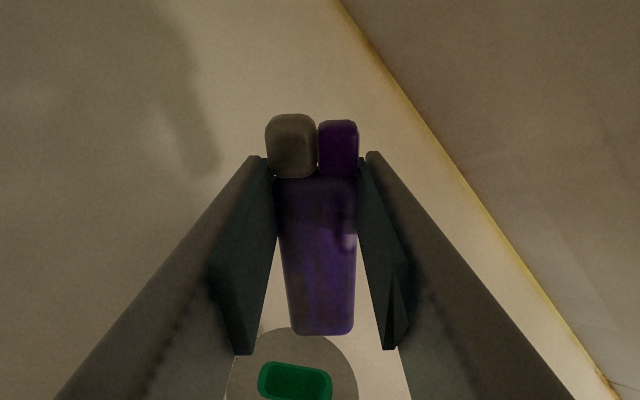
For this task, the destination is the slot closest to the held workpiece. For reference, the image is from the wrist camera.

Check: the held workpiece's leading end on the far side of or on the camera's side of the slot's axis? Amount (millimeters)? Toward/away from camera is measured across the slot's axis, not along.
9.1 mm to the far side
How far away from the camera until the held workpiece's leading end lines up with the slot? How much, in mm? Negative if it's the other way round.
-9.1
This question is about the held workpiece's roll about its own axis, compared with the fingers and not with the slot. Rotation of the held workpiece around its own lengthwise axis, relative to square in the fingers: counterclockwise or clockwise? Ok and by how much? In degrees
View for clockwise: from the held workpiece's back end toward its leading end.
0°
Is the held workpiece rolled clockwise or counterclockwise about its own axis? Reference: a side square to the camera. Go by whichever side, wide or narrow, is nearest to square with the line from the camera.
clockwise
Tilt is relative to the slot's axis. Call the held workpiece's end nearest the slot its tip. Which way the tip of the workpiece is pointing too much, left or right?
It points too much to the right.
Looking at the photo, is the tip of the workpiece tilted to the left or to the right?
To the right.
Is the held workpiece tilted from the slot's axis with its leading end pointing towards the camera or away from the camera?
away
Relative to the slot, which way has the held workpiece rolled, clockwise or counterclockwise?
counterclockwise
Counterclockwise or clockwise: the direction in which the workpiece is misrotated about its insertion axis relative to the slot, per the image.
counterclockwise
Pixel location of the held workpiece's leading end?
[322, 327]
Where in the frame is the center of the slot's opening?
[295, 383]
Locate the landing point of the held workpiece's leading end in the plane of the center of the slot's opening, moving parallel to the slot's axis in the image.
[310, 365]
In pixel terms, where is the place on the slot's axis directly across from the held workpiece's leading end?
[307, 344]
